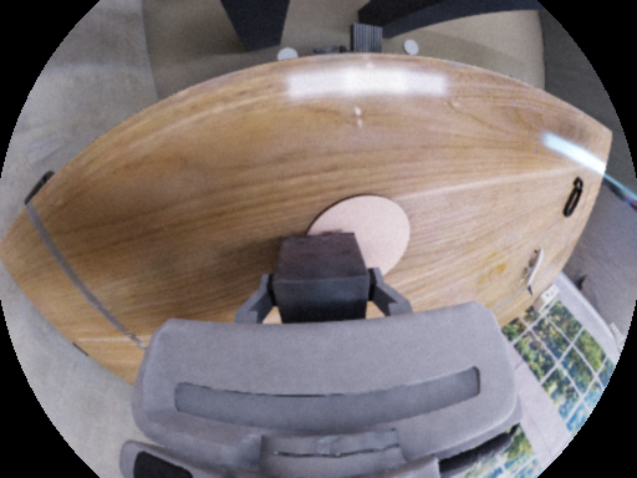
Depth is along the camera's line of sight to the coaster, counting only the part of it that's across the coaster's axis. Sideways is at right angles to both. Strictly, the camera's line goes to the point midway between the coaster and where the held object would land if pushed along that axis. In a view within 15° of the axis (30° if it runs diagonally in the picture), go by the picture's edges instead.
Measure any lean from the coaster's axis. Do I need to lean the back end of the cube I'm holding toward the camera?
No.
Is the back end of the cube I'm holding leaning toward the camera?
Yes.
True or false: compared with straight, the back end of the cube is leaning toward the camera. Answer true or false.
true
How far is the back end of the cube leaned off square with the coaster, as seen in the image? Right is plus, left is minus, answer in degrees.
-7°
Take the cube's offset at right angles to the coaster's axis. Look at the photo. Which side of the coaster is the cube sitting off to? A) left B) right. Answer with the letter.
A
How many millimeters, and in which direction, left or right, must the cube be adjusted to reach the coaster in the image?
34.1 mm, right
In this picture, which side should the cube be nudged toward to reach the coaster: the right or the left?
It should be nudged toward the right.
